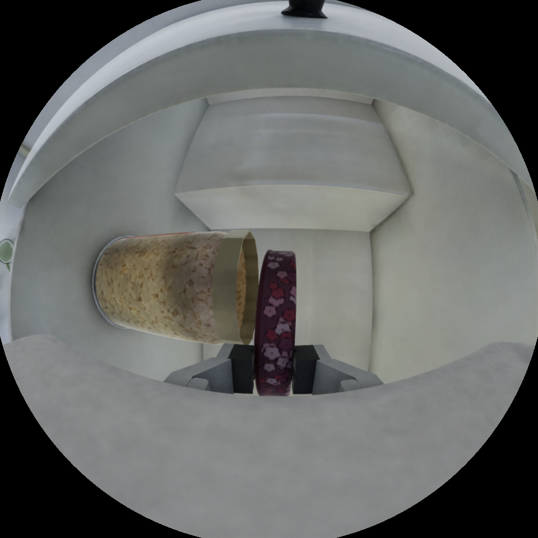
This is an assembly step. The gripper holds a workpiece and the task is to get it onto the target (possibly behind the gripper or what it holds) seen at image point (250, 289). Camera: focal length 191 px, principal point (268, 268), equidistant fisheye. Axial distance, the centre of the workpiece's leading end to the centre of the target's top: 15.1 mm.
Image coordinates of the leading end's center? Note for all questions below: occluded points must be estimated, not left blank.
(266, 323)

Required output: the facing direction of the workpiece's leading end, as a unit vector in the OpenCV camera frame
[-0.99, -0.03, 0.10]

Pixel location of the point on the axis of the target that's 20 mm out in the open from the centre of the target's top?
(275, 290)

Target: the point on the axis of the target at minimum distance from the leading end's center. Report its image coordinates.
(269, 289)

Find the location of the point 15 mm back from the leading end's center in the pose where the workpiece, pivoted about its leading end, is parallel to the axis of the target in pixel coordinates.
(287, 324)

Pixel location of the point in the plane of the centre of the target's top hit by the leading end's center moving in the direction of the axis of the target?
(245, 322)

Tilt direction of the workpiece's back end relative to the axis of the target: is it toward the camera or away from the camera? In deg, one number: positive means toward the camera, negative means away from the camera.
0

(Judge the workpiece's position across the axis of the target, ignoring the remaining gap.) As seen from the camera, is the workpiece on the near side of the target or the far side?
near
